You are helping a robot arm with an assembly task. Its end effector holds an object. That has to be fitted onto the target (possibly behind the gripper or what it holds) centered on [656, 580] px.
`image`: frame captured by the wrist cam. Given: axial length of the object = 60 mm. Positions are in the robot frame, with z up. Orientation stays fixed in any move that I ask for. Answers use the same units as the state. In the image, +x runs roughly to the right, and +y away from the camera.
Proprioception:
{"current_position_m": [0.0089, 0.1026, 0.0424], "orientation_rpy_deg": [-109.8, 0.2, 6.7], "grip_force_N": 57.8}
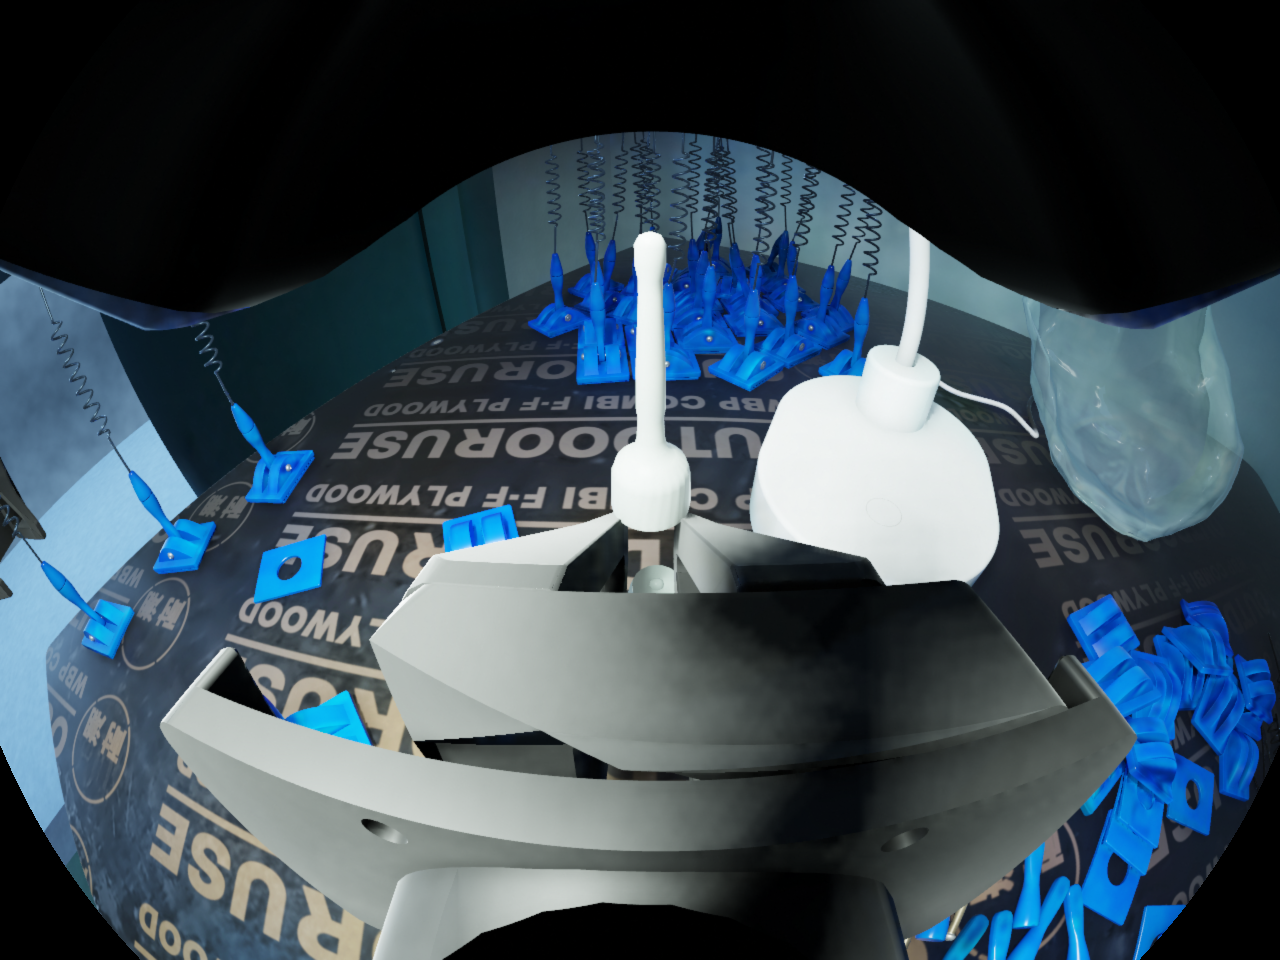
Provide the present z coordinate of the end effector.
0.0424 m

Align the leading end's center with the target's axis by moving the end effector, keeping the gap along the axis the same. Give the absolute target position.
[0.0108, 0.1008, 0.0424]
